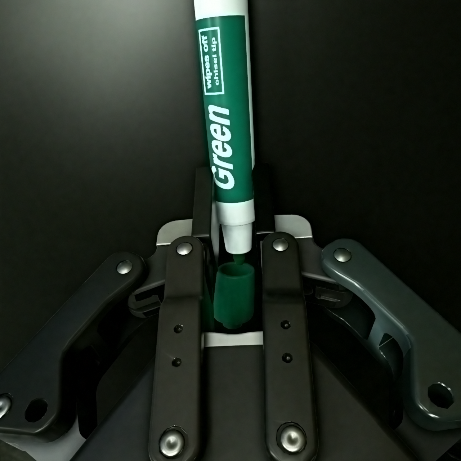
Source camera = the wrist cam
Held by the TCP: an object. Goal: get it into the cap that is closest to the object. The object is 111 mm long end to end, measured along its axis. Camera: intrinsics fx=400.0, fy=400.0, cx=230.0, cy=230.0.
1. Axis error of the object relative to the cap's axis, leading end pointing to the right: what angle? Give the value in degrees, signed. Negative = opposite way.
4
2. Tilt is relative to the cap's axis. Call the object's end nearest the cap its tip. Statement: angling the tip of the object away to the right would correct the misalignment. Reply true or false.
false
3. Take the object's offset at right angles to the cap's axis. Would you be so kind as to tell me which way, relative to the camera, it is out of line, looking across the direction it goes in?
Away from the camera
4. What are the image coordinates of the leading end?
(239, 263)
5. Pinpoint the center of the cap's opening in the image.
(235, 269)
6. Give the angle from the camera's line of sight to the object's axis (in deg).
63
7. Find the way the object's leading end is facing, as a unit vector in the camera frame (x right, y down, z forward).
[0.07, 0.93, 0.37]
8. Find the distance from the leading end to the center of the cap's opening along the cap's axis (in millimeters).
2
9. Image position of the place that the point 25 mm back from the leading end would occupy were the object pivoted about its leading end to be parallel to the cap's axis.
(240, 209)
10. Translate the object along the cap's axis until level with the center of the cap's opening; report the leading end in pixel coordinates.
(239, 267)
